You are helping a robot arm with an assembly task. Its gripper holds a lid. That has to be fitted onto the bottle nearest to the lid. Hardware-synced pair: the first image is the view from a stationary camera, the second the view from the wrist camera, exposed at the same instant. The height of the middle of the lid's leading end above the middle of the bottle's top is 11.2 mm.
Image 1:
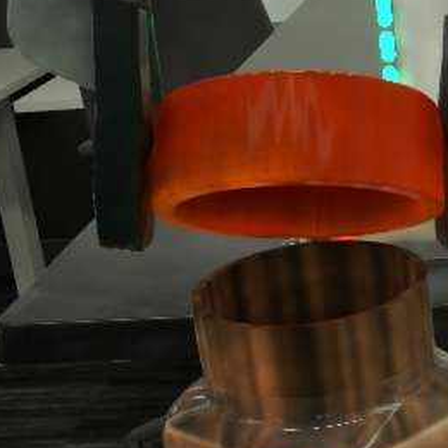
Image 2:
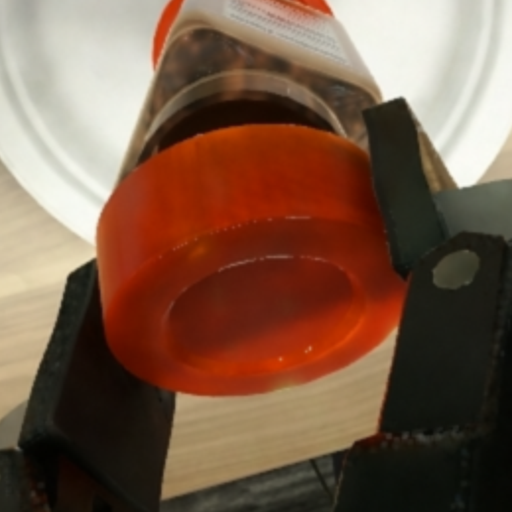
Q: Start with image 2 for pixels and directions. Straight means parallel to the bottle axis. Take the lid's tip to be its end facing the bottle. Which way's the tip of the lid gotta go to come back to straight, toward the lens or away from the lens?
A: Away
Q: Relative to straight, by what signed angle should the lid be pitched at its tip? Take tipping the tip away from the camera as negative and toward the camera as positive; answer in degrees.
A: -29°
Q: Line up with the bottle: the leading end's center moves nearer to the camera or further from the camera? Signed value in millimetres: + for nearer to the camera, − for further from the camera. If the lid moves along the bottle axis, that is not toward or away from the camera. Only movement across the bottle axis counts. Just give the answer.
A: 0.0
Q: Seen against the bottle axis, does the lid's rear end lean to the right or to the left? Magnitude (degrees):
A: Right, 9 degrees
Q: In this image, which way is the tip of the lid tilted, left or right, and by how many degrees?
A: Left, 9 degrees
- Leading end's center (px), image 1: (300, 212)
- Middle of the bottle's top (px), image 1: (309, 280)
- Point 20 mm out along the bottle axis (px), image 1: (293, 157)
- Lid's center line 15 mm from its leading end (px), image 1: (299, 118)
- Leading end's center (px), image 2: (245, 229)
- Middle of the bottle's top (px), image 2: (245, 202)
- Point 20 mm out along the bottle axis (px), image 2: (246, 254)
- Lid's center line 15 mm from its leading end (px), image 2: (262, 313)
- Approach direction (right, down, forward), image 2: [-0.02, -0.35, 0.94]
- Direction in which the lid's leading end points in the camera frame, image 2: [-0.17, -0.74, 0.64]
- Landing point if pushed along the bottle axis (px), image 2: (245, 202)
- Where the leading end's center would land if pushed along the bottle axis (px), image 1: (309, 280)
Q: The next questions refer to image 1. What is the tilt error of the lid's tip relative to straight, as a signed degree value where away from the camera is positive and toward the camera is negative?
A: -29°
